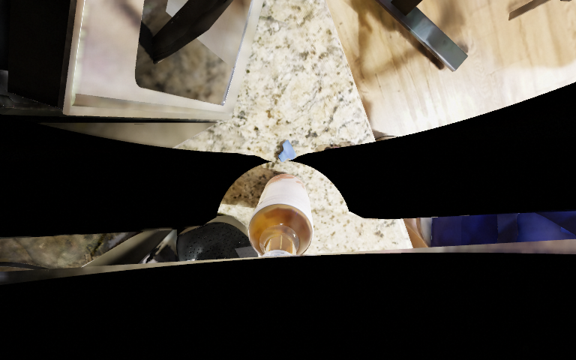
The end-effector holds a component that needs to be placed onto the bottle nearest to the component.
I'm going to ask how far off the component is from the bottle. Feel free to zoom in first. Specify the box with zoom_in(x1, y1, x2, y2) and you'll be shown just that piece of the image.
zoom_in(230, 210, 330, 310)
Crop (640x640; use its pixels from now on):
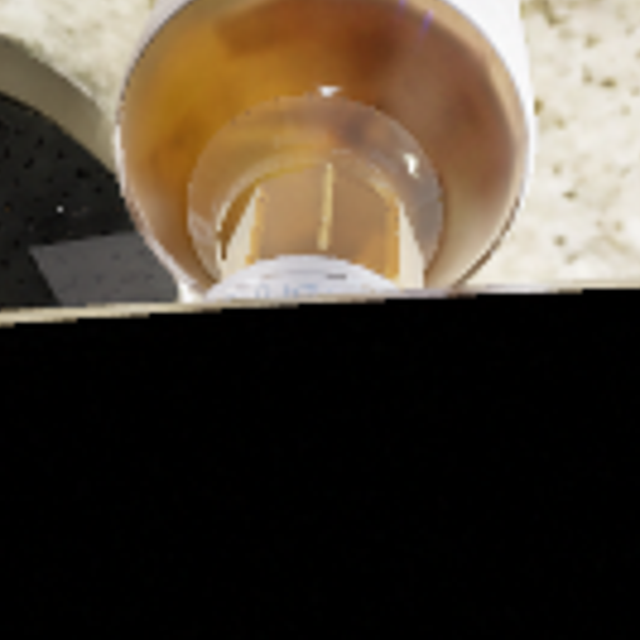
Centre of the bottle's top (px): (318, 340)
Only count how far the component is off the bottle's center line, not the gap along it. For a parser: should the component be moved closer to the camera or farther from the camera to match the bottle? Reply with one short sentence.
It should be moved farther from the camera.
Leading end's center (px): (310, 378)
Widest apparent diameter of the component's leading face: 272 px
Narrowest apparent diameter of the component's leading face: 239 px
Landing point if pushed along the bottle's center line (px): (317, 306)
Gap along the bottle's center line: 15.5 mm
